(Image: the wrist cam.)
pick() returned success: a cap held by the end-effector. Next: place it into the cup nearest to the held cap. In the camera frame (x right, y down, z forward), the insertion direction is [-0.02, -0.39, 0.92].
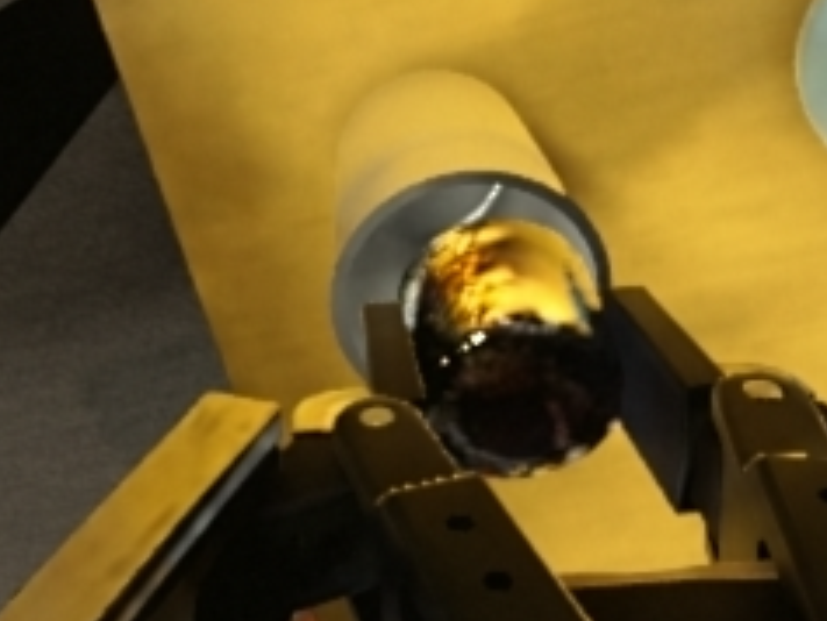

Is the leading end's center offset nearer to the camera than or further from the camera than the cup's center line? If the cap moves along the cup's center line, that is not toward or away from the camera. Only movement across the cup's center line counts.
nearer
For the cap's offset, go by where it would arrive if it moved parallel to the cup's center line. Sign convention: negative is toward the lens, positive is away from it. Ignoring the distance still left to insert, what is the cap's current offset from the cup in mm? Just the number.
-3
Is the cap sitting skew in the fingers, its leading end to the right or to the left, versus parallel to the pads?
right
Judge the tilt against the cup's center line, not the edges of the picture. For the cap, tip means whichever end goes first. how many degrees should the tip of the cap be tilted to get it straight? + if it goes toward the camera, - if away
-8°
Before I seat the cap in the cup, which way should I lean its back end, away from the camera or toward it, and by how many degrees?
Toward the camera, by 8 degrees.
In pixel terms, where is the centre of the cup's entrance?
[470, 298]
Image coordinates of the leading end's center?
[492, 296]
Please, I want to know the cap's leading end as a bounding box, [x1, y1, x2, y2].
[397, 216, 588, 369]
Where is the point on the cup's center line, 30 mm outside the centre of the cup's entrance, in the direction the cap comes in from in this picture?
[494, 382]
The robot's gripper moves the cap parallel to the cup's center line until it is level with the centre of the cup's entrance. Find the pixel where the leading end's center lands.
[486, 278]
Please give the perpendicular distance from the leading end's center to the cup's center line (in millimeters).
6
